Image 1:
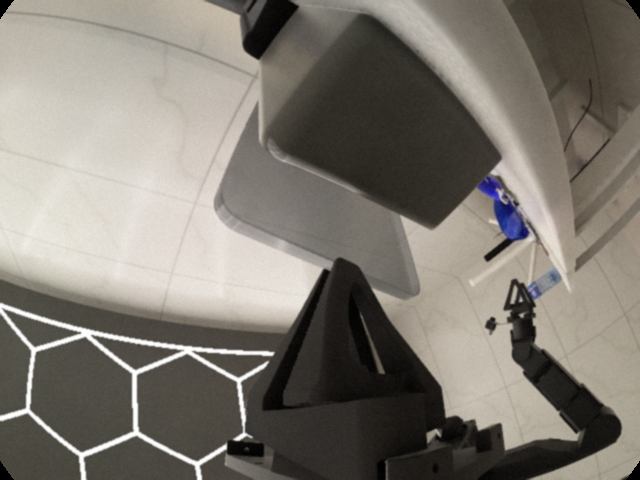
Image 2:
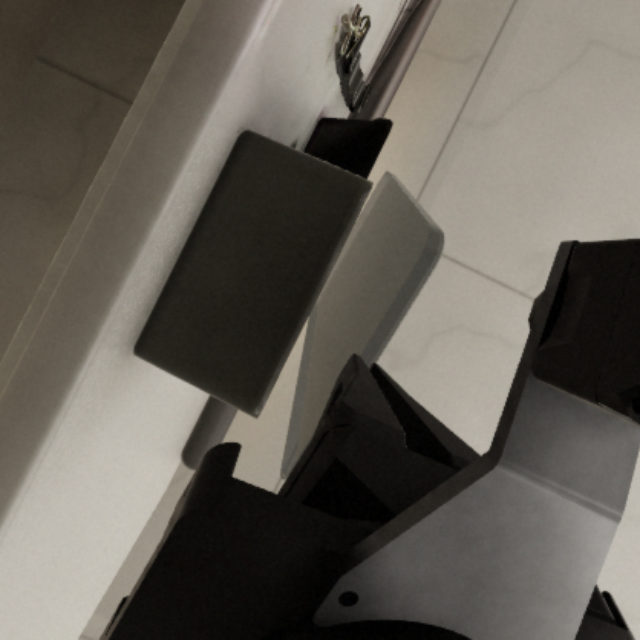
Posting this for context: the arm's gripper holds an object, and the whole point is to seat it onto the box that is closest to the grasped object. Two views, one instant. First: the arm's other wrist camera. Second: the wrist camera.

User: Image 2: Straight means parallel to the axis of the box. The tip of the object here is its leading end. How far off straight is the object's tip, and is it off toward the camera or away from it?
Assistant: 5°, toward the camera
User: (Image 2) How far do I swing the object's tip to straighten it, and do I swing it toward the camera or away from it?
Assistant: 5°, away from the camera
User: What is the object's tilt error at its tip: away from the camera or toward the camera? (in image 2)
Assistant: The tip is off by 5° toward the camera.
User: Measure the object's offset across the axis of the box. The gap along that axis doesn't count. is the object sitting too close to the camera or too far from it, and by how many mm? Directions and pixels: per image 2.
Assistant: too close to the camera, 28.0 mm
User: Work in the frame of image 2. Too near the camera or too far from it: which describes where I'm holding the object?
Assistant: Too near the camera.
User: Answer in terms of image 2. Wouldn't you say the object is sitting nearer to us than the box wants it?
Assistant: Yes
